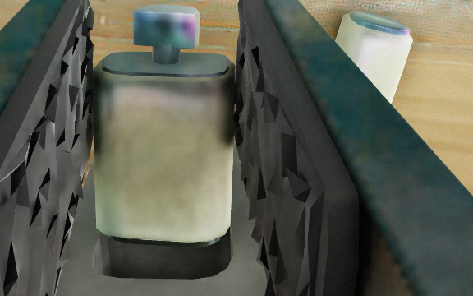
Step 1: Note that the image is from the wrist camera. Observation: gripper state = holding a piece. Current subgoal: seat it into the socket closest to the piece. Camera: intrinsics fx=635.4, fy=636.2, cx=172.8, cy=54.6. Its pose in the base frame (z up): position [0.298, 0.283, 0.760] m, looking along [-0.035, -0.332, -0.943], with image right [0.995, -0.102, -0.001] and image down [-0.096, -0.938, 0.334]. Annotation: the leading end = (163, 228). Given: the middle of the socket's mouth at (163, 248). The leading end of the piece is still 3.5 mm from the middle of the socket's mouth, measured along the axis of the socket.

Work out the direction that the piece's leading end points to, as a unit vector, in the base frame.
[-0.11, -0.99, 0.08]
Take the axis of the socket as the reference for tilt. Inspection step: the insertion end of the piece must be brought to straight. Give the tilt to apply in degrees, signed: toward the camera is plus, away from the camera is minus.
-4°
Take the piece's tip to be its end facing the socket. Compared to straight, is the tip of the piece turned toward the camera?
Yes
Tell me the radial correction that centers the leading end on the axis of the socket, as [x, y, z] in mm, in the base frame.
[-0.2, 0.0, 0.2]
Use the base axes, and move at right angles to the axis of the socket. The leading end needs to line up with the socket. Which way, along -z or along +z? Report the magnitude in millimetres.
0 mm
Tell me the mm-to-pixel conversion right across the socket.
6.5
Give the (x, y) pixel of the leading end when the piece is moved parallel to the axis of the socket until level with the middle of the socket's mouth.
(165, 247)
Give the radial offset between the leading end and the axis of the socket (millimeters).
0 mm
